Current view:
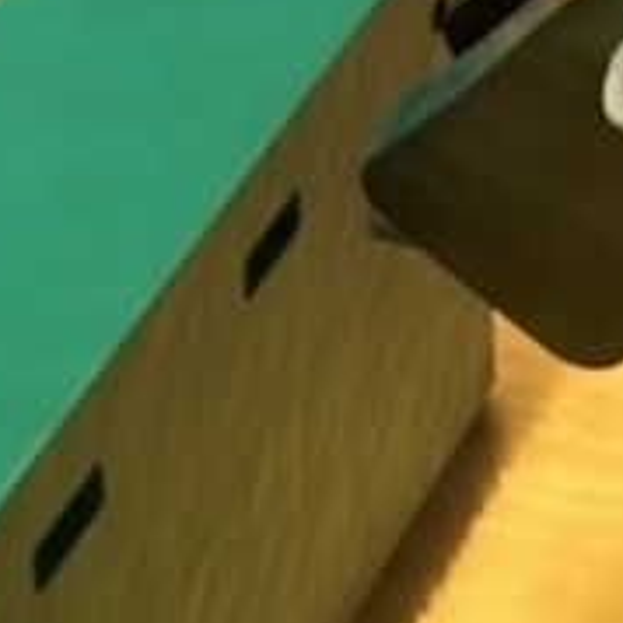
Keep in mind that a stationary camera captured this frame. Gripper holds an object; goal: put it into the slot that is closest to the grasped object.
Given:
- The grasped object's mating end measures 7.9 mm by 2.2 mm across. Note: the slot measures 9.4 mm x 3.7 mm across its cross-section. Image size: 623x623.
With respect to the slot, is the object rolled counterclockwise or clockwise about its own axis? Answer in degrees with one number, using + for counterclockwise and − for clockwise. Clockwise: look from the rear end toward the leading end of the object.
-5
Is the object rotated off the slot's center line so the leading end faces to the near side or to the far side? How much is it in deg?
Far side, 1 deg
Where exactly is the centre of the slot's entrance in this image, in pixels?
(272, 243)
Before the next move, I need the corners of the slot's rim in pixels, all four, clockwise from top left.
(299, 182), (302, 226), (245, 306), (242, 262)
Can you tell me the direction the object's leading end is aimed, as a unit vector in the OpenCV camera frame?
[-0.91, -0.20, 0.37]
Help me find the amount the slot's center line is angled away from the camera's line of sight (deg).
69 deg
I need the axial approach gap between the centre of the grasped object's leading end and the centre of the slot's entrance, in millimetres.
7.1 mm
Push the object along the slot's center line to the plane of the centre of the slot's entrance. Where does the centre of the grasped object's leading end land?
(292, 177)
